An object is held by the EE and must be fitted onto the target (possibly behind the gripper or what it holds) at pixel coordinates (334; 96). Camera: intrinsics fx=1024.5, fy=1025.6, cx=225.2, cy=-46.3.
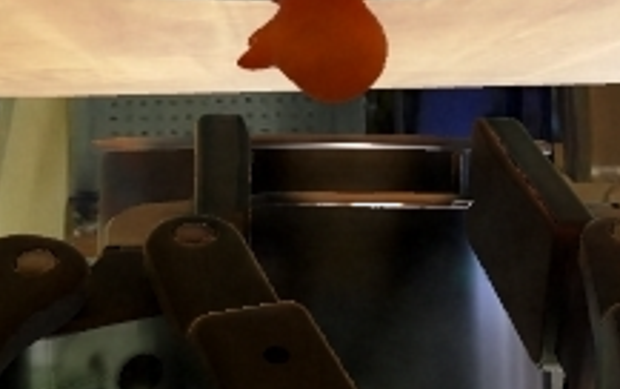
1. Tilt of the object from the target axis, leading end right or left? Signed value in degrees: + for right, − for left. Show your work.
Leading end at [315, 143]
30 mm back along its center line: [318, 291]
If it were straight, that would be at [321, 291]
The difference has a component of 3.3 px left
At about 4.87 px/mm, that's 3.3 / 4.87 = 0.7 mm
Its rear end leans asin(0.7 / 30) = 1° that way, so its leading end points right
So: +1
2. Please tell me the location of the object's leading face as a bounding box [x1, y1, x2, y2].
[88, 131, 550, 150]
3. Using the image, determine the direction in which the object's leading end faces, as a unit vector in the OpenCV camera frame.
[0.00, -0.98, 0.22]
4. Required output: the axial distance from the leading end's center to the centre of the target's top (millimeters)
9.6
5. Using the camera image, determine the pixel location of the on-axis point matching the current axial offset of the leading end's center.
[336, 142]
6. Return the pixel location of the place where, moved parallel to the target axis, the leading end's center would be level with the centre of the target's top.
[314, 97]
